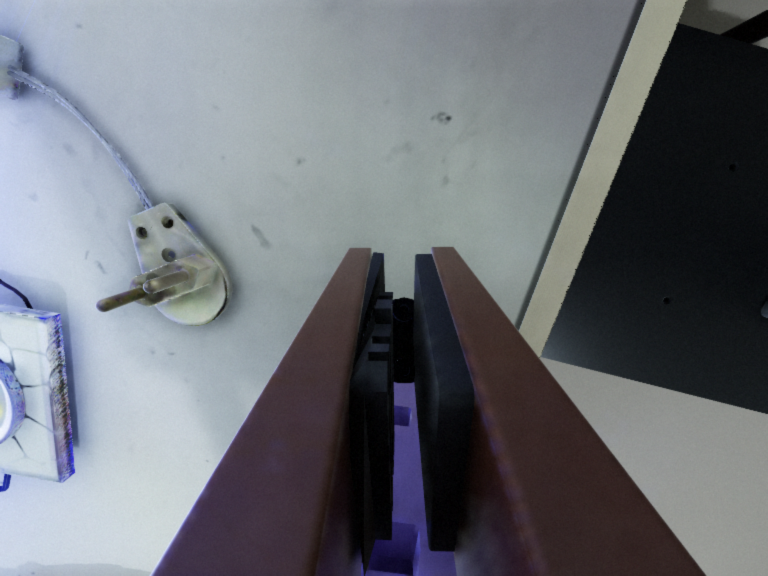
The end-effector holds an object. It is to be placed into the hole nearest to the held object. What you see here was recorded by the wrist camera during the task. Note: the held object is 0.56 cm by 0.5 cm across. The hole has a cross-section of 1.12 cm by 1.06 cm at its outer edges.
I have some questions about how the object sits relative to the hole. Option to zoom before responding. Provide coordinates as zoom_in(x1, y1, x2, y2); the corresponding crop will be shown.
zoom_in(120, 166, 530, 576)
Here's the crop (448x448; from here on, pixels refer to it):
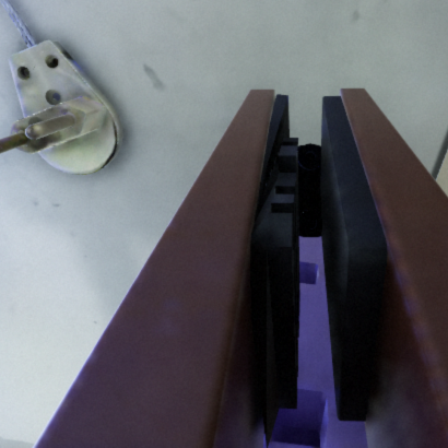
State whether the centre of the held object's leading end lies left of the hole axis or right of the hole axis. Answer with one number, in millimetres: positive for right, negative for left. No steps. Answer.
-3.0
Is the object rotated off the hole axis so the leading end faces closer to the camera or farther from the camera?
closer
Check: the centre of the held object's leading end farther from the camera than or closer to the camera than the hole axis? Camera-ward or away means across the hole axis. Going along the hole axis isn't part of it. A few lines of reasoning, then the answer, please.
Leading end at [310, 237], hole at [299, 414]
Gap along the axis ≈ 34.8 mm
Pushed straight in, it lands at [288, 386]
Its miss has a component of 24.5 px farther from the camera
Scale that way ≈ 4.77 px/mm
Offset = 24.5 / 4.77 = 5.1 mm
So: farther
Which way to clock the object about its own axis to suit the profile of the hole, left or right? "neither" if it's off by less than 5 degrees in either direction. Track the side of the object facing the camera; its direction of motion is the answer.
neither
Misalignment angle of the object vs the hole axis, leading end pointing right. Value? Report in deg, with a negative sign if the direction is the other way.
10
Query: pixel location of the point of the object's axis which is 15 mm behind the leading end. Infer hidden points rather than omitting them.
[309, 156]
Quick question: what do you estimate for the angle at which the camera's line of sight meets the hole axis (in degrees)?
38 degrees
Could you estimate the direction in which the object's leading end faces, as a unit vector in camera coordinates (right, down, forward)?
[0.00, 0.98, -0.21]
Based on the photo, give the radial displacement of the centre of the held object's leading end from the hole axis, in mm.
5.9 mm
